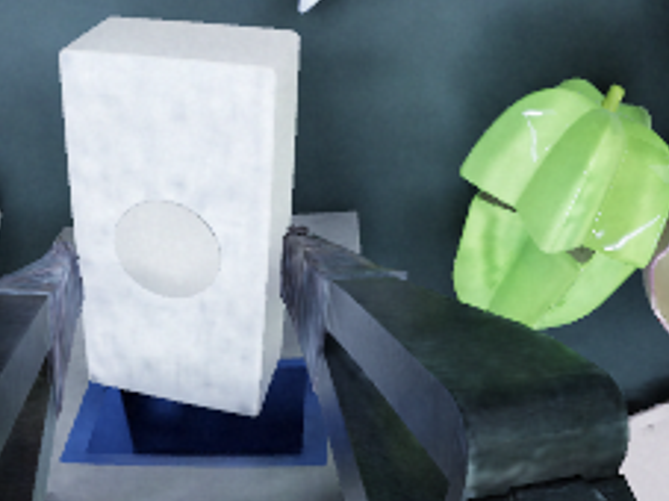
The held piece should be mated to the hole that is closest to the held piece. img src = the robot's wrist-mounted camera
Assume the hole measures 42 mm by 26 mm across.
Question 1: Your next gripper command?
Tilt the held piece's rear end 7° to the left and 3° further from the camera, pivoting on its leading end. Roll it 9° anticlockwise, as seen from its rear end. Shift the held piece 10.6 mm nearer to the camera. Then slide it straight in.

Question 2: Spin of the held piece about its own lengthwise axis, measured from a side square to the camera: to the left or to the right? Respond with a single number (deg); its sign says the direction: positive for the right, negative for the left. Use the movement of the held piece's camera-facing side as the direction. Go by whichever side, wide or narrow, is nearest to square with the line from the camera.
-18

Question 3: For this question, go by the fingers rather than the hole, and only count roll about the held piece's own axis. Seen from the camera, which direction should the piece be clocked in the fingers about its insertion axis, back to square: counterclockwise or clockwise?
counterclockwise

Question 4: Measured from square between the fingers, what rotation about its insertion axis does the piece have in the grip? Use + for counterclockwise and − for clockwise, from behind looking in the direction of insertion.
-20°

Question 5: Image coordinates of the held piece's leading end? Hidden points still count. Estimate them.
[186, 369]

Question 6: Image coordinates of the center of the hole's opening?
[200, 409]

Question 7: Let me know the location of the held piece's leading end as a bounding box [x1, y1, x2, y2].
[88, 325, 280, 418]

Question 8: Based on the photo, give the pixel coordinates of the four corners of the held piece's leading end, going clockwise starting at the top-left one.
[124, 325], [280, 355], [258, 418], [88, 381]

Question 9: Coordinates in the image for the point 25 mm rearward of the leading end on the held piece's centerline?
[185, 271]

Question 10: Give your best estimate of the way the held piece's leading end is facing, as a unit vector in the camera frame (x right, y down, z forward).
[0.03, 0.89, 0.46]

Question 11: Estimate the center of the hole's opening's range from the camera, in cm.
16.2 cm

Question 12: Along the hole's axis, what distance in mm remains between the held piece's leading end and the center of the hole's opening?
2.5 mm

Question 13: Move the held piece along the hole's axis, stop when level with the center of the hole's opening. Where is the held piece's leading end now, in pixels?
[188, 378]
